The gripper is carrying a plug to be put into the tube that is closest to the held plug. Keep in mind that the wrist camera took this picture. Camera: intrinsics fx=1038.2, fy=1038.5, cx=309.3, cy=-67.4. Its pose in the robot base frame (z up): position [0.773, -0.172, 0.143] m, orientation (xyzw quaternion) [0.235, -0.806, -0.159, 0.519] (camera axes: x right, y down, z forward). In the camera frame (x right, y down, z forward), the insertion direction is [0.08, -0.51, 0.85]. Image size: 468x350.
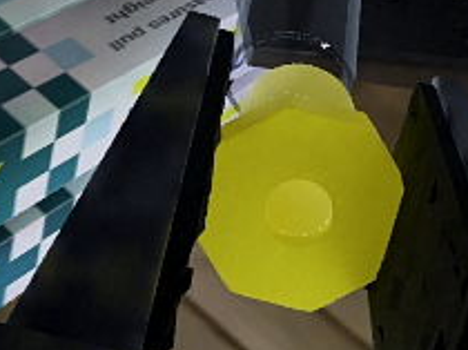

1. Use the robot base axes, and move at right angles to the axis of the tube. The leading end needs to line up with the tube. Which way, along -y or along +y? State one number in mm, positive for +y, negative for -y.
0.5
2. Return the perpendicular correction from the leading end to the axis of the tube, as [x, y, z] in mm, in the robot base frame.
[0.9, 0.5, -1.6]
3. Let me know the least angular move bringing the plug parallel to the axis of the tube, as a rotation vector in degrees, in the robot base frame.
[-9, -6, 17]
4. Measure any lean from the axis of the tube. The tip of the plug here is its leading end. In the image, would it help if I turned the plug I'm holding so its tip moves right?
Yes
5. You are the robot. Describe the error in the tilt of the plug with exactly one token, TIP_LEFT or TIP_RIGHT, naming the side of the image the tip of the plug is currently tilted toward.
TIP_LEFT
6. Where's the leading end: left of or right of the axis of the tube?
right
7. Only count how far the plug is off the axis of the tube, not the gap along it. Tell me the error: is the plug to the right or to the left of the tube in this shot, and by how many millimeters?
To the right, 1.9 millimeters
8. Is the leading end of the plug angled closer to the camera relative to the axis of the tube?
no
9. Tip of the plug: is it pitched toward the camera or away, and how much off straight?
Away, 20°
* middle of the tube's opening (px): (288, 87)
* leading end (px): (297, 118)
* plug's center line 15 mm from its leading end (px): (297, 163)
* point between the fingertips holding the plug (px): (300, 143)
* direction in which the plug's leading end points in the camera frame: [-0.02, -0.20, 0.98]
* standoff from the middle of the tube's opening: 5.8 mm
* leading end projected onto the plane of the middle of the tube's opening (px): (301, 90)
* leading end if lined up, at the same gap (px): (284, 114)
